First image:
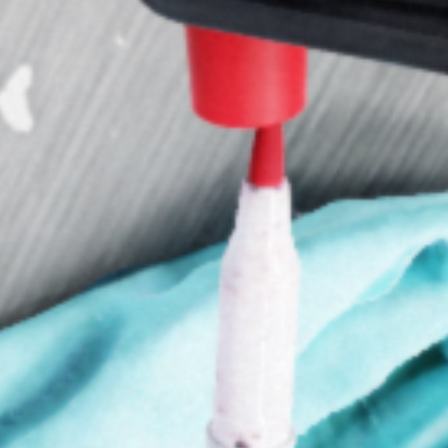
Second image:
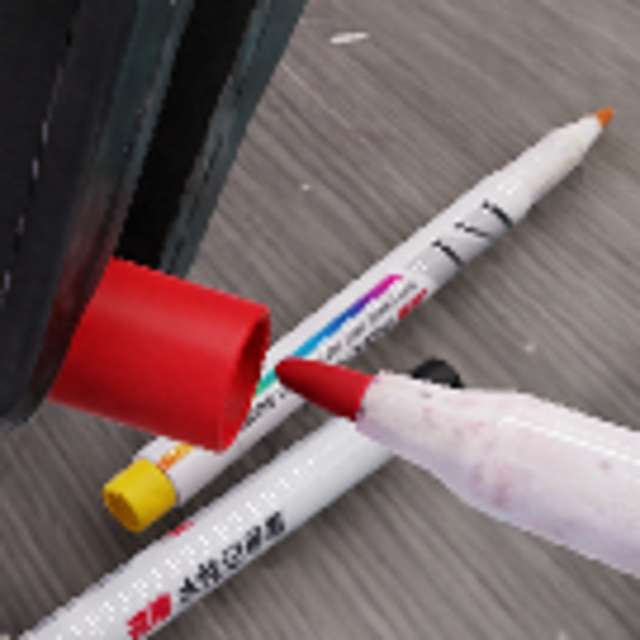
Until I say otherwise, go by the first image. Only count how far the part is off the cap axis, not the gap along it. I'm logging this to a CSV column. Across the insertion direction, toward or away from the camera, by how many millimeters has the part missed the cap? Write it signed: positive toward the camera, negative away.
-1.6
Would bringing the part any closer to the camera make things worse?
No
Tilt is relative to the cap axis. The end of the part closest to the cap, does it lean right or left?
It leans right.
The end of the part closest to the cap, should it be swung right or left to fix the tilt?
It should be swung left.
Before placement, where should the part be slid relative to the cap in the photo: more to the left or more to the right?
It should be slid more to the left.
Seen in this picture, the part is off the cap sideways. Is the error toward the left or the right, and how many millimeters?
Toward the right, 2.0 mm
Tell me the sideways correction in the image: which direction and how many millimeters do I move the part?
Left, 2.0 mm
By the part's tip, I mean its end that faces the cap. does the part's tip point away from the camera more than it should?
yes
